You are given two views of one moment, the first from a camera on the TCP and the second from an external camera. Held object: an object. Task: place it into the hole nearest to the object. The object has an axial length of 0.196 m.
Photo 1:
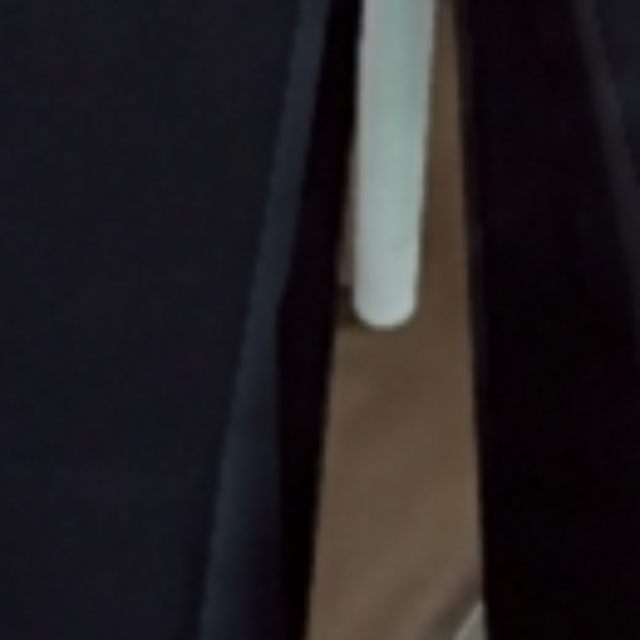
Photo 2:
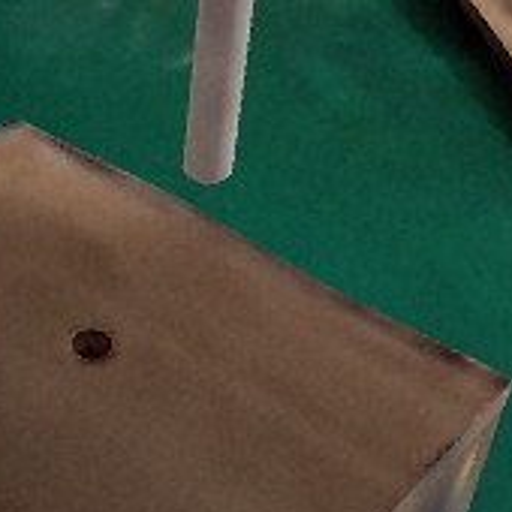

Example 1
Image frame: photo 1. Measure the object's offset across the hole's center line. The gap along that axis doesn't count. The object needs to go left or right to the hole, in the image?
Left

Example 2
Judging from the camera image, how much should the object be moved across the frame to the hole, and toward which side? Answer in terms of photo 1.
3.2 mm toward the left

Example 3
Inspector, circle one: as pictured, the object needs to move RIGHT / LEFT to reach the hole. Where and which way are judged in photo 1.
Left

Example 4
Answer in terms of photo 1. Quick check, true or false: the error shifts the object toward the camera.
True

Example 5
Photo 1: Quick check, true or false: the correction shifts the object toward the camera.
False
